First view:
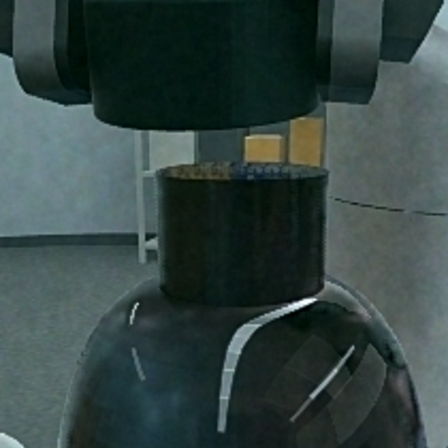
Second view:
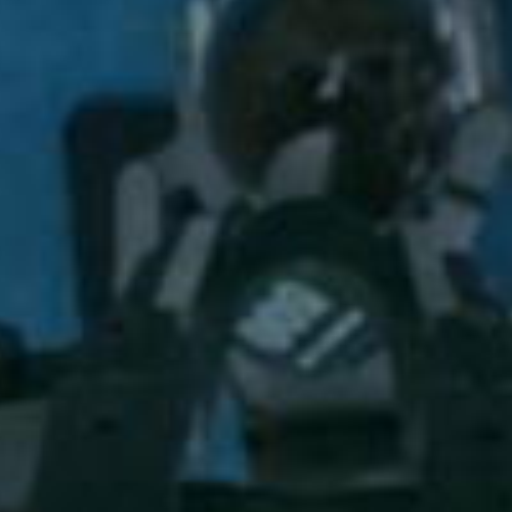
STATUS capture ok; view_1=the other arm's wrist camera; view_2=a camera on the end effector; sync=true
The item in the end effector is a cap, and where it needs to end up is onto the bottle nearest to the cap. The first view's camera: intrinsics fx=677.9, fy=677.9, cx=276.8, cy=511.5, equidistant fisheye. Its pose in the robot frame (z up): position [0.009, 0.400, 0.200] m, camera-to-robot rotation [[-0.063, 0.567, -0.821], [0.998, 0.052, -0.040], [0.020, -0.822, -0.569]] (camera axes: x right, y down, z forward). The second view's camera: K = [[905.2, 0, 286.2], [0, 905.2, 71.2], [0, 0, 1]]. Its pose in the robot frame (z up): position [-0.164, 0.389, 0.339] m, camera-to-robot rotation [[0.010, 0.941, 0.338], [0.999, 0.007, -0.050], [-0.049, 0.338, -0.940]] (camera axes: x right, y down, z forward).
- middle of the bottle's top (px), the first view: x=242, y=168
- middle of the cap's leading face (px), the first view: x=206, y=102
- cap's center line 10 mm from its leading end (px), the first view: x=204, y=26
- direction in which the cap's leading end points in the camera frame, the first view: [-0.02, 0.67, 0.75]
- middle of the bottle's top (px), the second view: x=330, y=190
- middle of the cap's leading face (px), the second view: x=309, y=255
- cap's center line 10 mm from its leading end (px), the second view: x=308, y=298
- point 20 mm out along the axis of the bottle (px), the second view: x=329, y=247
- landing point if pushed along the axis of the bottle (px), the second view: x=310, y=228
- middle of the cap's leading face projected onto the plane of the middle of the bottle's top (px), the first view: x=206, y=174

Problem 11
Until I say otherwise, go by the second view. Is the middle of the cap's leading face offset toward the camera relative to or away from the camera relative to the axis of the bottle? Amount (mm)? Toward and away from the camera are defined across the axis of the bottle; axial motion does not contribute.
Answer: 8.1 mm away

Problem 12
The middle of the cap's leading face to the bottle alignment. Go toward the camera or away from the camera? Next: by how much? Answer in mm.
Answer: 8.1 mm toward

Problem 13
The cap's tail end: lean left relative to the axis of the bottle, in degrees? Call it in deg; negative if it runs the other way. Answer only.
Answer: -1

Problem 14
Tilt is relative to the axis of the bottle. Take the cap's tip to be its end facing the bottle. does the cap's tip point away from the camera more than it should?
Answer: no

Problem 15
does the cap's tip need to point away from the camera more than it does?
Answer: yes

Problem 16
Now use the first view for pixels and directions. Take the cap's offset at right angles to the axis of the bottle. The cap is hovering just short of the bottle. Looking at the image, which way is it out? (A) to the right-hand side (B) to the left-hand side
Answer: B

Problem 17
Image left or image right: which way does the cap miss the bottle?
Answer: Image left
